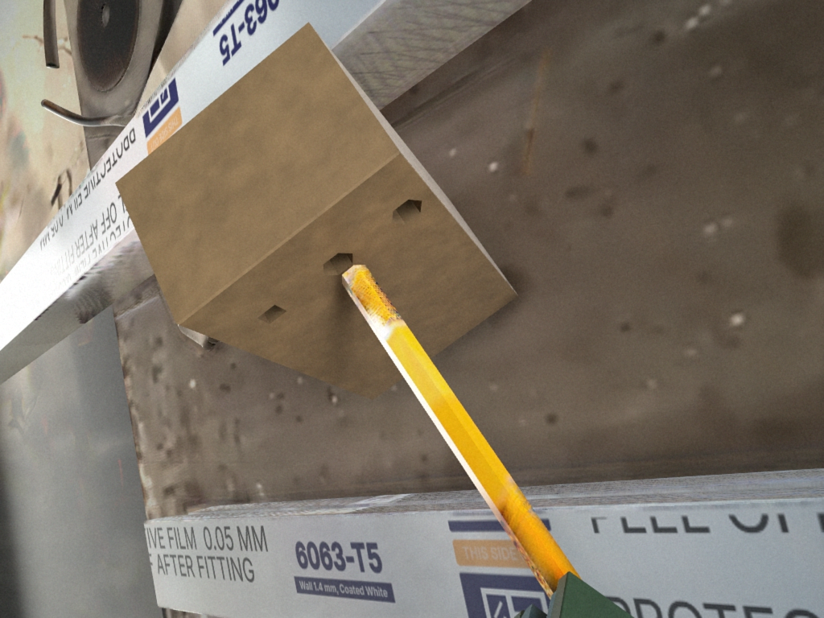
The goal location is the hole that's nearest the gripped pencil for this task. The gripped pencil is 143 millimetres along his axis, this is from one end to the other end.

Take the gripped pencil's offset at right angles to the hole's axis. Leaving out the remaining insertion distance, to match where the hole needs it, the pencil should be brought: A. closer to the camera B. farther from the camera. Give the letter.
A
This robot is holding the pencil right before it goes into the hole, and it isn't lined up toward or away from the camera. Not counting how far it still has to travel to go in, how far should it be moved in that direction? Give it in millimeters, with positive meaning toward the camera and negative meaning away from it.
+3.0 mm
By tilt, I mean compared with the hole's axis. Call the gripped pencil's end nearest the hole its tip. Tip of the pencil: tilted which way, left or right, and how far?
3° to the left
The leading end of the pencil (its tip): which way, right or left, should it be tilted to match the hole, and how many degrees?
Right, 3°
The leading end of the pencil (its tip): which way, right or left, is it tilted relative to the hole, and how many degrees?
Left, 3°
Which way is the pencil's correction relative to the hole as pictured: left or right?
Left
